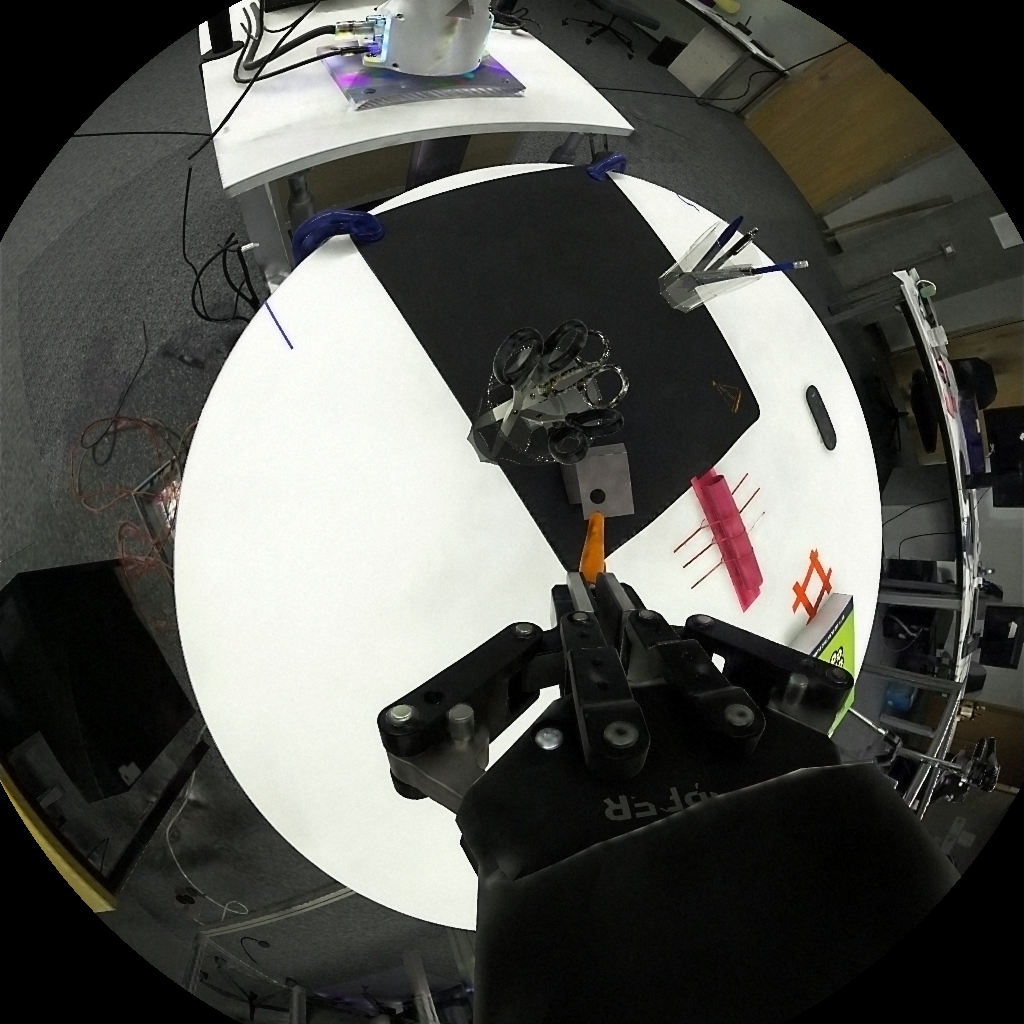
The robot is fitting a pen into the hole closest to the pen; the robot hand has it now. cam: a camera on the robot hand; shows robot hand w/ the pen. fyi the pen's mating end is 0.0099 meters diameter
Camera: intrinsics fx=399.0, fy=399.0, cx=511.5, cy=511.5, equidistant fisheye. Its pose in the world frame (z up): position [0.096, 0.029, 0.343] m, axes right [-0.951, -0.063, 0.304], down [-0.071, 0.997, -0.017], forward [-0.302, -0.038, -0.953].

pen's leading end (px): [597, 511]
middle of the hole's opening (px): [597, 496]
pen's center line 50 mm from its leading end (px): [595, 535]
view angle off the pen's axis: 17 degrees
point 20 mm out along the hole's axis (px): [597, 504]

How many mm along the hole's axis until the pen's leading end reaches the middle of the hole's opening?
Can't tell exactly at this size: roughly 0 to 18 mm. A closer look would settle it.
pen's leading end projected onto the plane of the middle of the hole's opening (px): [597, 506]
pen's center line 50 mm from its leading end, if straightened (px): [596, 536]

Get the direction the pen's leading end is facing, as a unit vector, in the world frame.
[-0.48, -0.34, -0.81]

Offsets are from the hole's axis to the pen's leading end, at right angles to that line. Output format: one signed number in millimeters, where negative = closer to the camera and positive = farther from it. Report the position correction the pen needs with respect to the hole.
-8

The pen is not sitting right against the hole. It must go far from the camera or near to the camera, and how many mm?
Near to the camera, by 8 mm.

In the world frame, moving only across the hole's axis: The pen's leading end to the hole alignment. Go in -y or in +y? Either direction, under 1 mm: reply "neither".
-y

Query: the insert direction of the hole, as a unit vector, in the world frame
[-0.47, -0.35, -0.81]
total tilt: 1 degree
